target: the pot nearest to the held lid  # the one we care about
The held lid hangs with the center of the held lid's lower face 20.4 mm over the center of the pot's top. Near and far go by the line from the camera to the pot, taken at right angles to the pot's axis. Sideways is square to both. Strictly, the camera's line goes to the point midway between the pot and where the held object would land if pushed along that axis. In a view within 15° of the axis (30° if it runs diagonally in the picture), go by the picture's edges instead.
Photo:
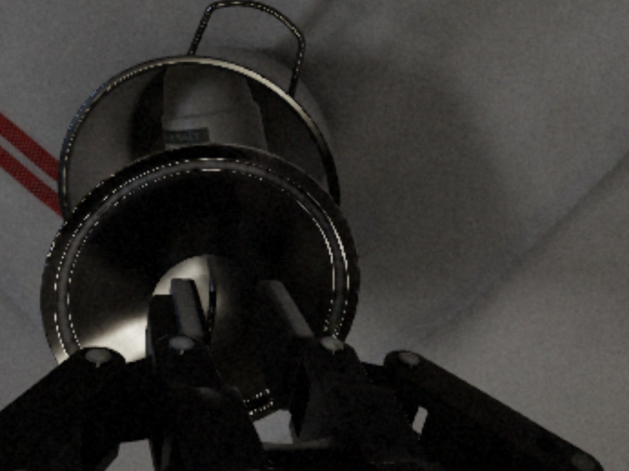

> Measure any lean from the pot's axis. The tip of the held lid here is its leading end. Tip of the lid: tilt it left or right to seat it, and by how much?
Right by 17°

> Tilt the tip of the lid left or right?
Right

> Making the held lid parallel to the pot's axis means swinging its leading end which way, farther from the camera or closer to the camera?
Closer

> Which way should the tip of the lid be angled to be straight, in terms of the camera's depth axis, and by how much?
Toward the camera, 12°

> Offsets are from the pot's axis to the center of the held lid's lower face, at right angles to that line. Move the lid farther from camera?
No

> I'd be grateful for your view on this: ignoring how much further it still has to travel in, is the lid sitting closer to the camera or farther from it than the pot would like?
farther

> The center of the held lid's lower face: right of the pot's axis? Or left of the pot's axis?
Right
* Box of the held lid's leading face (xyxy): [63, 164, 338, 413]
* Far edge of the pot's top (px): (138, 311)
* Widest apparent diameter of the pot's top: 292 px
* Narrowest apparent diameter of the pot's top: 264 px
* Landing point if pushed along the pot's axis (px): (217, 271)
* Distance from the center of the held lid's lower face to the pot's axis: 0.0254 m
